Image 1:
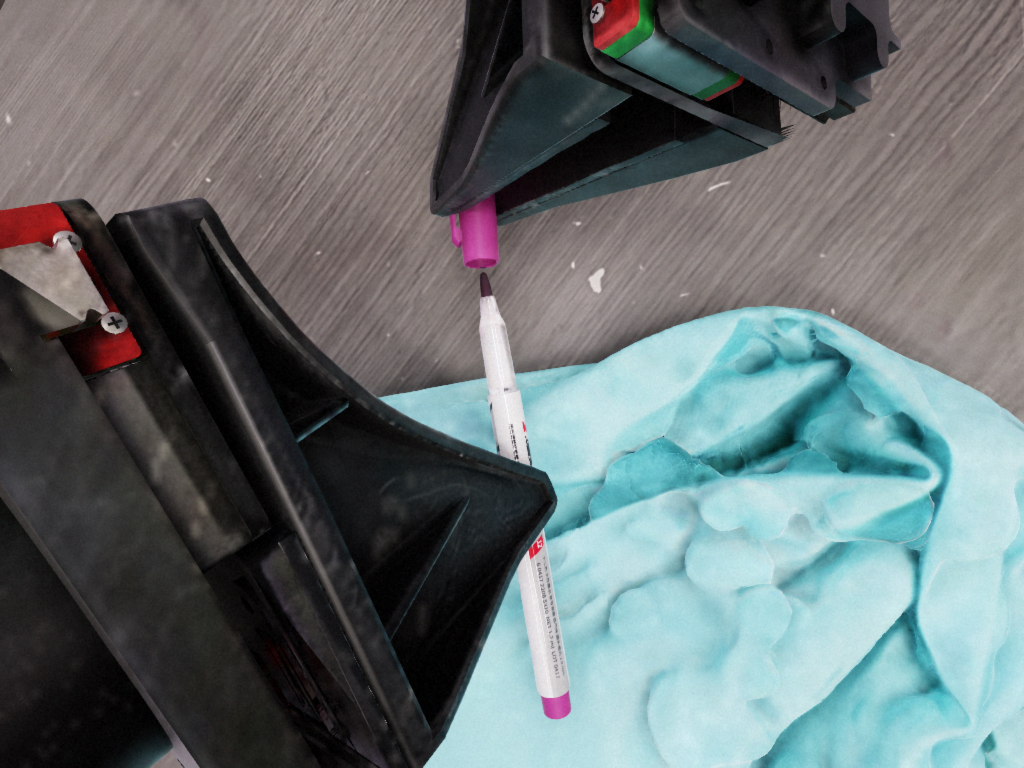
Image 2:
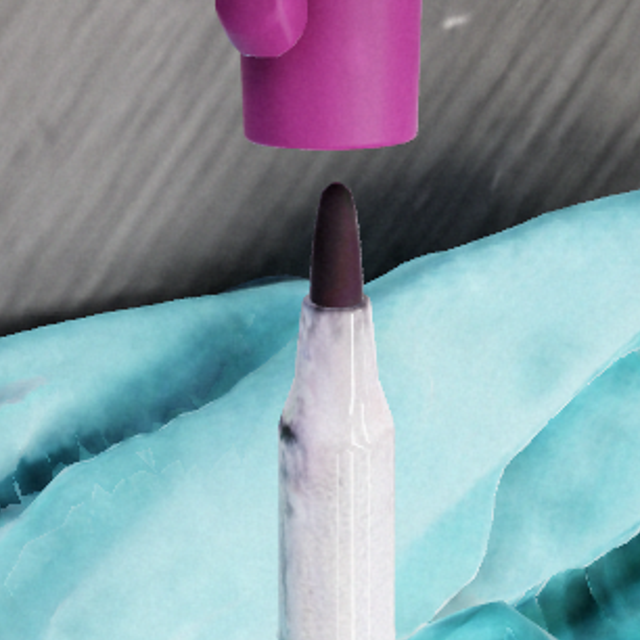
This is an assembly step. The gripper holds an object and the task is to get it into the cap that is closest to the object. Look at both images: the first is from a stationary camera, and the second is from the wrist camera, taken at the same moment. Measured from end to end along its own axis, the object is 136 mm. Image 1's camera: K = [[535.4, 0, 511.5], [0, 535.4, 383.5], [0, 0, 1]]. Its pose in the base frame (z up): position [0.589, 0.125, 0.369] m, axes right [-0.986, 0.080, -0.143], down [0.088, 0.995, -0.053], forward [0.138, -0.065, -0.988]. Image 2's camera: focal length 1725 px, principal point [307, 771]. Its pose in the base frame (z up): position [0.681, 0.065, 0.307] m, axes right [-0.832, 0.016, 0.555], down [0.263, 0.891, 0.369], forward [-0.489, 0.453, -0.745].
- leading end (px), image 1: [482, 272]
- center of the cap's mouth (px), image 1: [481, 263]
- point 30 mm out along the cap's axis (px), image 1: [489, 363]
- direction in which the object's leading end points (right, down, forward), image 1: [-0.17, -0.98, -0.05]
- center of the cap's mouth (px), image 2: [330, 138]
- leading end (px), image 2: [336, 183]
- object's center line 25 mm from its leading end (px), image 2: [335, 540]
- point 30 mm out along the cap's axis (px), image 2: [331, 589]
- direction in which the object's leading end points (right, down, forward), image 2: [-0.01, -0.82, -0.57]
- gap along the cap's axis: 3 mm
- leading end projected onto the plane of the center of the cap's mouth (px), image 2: [336, 138]
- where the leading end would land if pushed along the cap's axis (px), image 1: [482, 263]
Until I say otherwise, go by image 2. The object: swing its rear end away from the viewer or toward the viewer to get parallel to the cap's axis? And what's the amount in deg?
toward, 8°
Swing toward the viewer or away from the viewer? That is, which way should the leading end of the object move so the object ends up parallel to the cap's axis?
away
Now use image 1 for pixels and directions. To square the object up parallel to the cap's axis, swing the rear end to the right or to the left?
left
